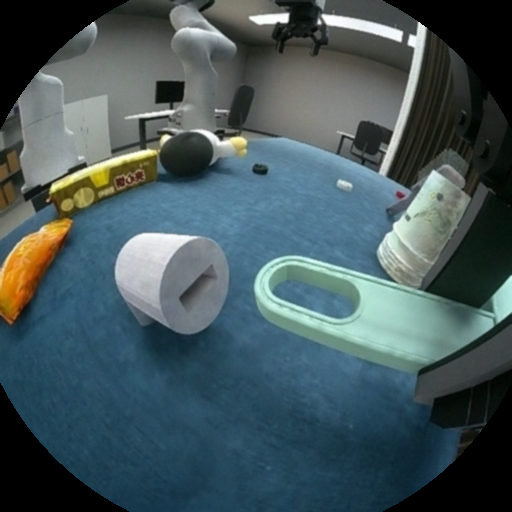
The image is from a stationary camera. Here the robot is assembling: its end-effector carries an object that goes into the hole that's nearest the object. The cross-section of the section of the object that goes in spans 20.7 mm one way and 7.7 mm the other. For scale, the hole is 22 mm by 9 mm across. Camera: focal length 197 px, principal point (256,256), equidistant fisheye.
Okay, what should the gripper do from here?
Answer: Swing the object's tail end 9° toward the top of the picture and 2° to the near side, pivoting on its leading end. Roll it 6° clockwise, as seen from its tail end. Shift the object 8.1 mm toward the bottom of the picture and 9.7 mm to the far side. Then guide it straight in.
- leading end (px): (260,278)
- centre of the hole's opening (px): (200,287)
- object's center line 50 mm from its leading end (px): (427,334)
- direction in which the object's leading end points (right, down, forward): [-0.85, -0.27, 0.45]
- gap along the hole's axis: 30.3 mm
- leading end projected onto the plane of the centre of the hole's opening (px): (188,263)
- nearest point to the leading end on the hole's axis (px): (267,306)
